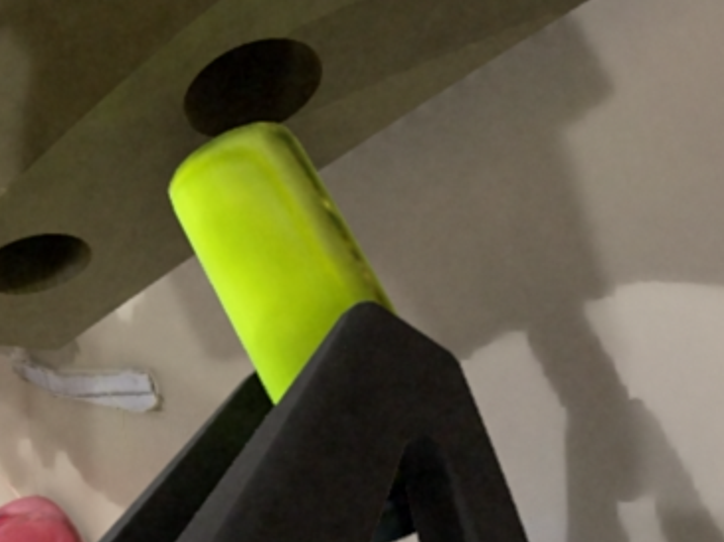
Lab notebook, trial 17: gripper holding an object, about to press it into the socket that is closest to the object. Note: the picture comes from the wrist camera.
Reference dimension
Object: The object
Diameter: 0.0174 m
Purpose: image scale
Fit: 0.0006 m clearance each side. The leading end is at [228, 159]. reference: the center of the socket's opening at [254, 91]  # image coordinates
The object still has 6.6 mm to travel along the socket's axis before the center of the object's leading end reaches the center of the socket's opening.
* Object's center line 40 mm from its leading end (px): [386, 451]
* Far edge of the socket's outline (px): [268, 129]
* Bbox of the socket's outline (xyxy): [182, 37, 322, 138]
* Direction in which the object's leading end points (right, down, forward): [-0.46, -0.87, 0.19]
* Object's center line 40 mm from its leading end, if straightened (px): [352, 469]
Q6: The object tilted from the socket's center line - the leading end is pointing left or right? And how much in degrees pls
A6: Left, 5.8°
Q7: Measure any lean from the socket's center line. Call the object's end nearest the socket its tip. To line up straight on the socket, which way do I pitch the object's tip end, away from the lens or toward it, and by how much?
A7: Away from the lens, 9.6°
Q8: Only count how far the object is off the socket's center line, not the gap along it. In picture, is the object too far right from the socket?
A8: No
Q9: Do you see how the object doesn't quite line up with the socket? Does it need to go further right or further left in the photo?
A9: It needs to go further right.
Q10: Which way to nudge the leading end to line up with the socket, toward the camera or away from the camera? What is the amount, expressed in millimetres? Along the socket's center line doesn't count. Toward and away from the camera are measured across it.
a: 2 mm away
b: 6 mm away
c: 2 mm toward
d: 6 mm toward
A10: c
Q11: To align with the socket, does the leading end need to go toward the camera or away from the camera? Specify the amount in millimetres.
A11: Toward, 2 mm
